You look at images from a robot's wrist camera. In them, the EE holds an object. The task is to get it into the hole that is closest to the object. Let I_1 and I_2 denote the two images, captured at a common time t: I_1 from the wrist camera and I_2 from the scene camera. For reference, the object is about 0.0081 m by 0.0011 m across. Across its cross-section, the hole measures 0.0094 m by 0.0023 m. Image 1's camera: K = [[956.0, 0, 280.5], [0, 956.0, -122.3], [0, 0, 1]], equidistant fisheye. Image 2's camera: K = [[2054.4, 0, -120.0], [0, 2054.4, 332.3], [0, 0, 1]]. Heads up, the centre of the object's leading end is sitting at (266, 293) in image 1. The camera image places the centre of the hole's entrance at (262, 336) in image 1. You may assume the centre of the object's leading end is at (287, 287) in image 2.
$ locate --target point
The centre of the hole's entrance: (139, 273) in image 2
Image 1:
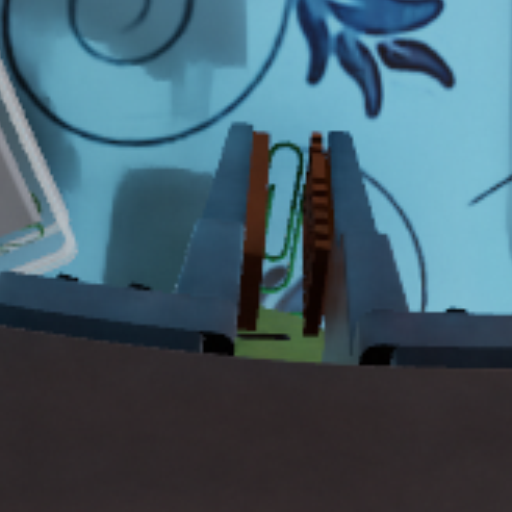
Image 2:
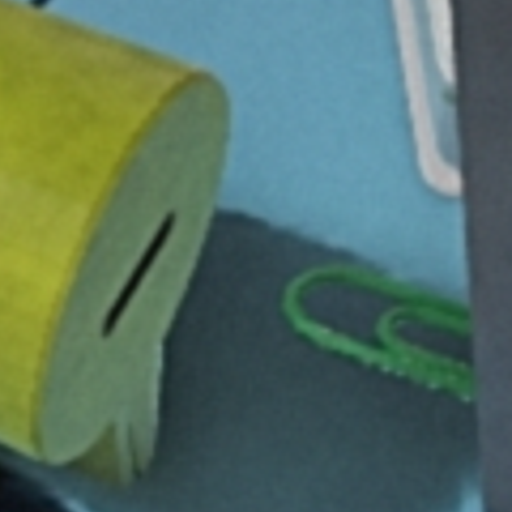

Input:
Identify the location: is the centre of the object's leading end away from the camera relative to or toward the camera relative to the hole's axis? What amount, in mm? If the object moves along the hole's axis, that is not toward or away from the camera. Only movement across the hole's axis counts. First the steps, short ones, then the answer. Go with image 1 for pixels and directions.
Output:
Image 1: leading end at (266, 293), hole at (262, 336)
Image 2: leading end at (287, 287), hole at (139, 273)
Let g be the gap along the axis, d the offset away from image 1's camera, and s the offset to the right in image 1
s ≈ -0.8 mm
In image 1 it looks 7.9 mm out along the axis: 0.91 g + 0.41 d = 7.9
In image 2 it looks -2.9 mm across the axis (down is positive): 0.76 d + 0.65 s = -2.9
Solving: g = 10.1 mm, d = -3.1 mm
Final answer: Toward, 3.1 mm
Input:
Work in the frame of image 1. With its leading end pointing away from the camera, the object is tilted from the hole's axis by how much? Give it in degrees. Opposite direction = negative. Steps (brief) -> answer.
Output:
Leading end at (266, 293)
20 mm back along its center line: (283, 192)
If it were straight, that would be at (284, 190)
The difference has a component of 1.4 px toward the camera
At about 1.47 px/mm, that's 1.4 / 1.47 = 1.0 mm
Its rear end leans asin(1.0 / 20) = 3° that way, so its leading end points away from the camera
Final answer: +3
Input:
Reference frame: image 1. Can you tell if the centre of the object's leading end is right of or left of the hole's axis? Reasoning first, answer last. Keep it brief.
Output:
Leading end at (266, 293), hole at (262, 336)
Gap along the axis ≈ 10.1 mm
Pushed straight in, it lands at (257, 342)
Its miss has a component of 4.6 px left
Scale that way ≈ 5.44 px/mm
Offset = 4.6 / 5.44 = 0.8 mm
Final answer: Left
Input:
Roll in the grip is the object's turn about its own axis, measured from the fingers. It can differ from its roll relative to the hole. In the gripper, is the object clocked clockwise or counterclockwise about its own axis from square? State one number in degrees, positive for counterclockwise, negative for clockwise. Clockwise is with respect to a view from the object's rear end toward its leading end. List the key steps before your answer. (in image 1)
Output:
Across its leading end, its midline runs from (249, 291) to (282, 296)
Square in the fingers, that would run from (249, 291) to (282, 295)
So it's rolled about 2° clockwise
Final answer: -2
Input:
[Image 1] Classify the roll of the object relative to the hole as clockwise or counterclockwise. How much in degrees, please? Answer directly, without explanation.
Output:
Clockwise, 18°
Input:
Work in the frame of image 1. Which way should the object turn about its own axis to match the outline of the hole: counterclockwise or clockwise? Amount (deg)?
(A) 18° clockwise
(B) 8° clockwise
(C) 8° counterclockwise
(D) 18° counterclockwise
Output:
D
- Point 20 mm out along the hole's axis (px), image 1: (280, 239)
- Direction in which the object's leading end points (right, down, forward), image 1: [-0.16, 0.99, -0.01]
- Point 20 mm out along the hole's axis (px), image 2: (412, 386)
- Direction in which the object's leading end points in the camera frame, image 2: [-0.86, -0.34, 0.38]
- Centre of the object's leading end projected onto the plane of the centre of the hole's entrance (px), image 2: (150, 232)
